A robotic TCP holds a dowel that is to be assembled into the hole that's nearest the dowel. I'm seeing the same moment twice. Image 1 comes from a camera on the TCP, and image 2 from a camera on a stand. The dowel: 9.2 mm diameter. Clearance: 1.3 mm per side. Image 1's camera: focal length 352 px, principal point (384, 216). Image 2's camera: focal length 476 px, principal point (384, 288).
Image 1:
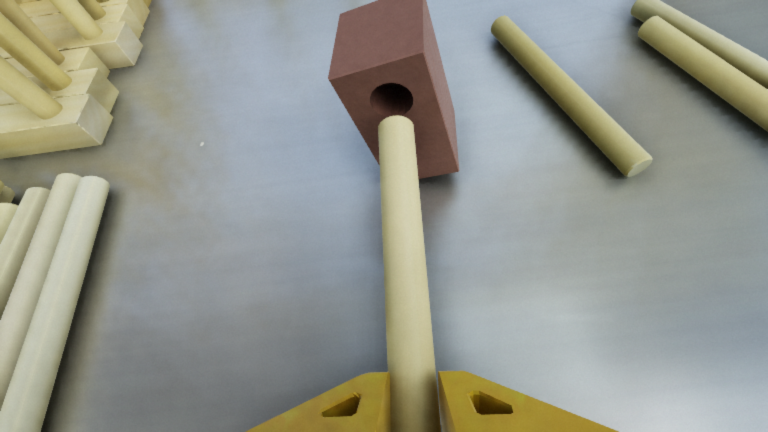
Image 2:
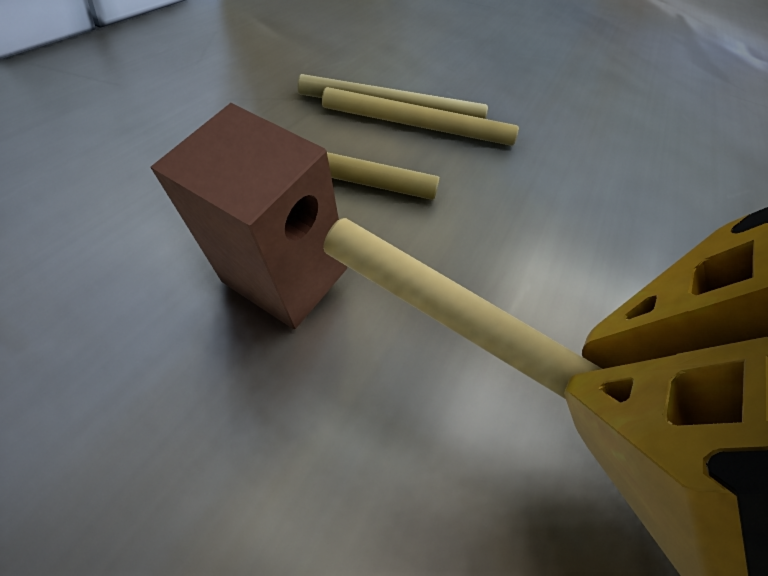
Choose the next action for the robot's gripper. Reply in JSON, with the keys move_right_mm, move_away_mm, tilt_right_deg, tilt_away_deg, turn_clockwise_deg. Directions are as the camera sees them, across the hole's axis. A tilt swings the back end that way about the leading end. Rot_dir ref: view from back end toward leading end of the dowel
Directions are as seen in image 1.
{"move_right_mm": -1.3, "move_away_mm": -0.7, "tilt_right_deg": -5, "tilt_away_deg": -6, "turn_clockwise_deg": 0}
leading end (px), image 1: (395, 125)
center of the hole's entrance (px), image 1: (391, 100)
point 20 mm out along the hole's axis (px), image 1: (388, 159)
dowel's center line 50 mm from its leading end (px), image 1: (408, 327)
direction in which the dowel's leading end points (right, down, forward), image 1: [-0.04, -0.91, 0.41]
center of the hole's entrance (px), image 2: (302, 218)
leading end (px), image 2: (333, 234)
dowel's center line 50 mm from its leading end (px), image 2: (530, 352)
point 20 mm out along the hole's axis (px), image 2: (372, 258)
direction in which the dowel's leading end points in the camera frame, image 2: [-0.84, -0.51, 0.18]
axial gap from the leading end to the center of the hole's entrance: 8 mm
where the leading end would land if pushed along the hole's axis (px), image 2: (305, 218)
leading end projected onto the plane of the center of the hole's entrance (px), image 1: (396, 103)
